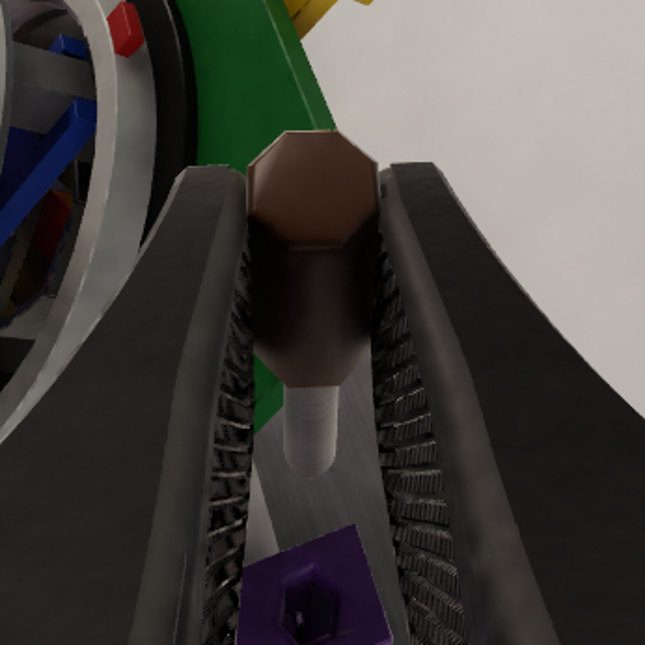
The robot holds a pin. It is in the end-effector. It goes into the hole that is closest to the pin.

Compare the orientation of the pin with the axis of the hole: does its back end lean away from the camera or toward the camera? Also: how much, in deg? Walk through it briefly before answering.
If it were straight, the pin would be seen about 24° from end-on
It's seen about 21° from end-on
Its back end leans 24 - 21 = 3° toward the camera, so its bottom points away from the camera
So: toward, 3°
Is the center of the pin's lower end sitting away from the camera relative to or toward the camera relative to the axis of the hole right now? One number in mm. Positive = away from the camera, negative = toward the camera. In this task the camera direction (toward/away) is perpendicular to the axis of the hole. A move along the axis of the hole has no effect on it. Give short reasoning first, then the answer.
Bottom at (309, 469), hole at (305, 606)
Gap along the axis ≈ 29.5 mm
Pushed straight in, it lands at (307, 580)
Its miss has a component of 25.9 px away from the camera
Scale that way ≈ 9.08 px/mm
Offset = 25.9 / 9.08 = 2.9 mm
So: 2.9
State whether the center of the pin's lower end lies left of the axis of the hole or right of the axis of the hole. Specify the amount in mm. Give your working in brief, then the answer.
Bottom at (309, 469), hole at (305, 606)
Gap along the axis ≈ 29.5 mm
Pushed straight in, it lands at (307, 580)
Its miss has a component of 1.4 px right
Scale that way ≈ 7.61 px/mm
Offset = 1.4 / 7.61 = 0.2 mm
So: right, 0.2 mm
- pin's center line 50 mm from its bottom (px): (312, 244)
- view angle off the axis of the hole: 20°
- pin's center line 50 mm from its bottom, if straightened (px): (314, 211)
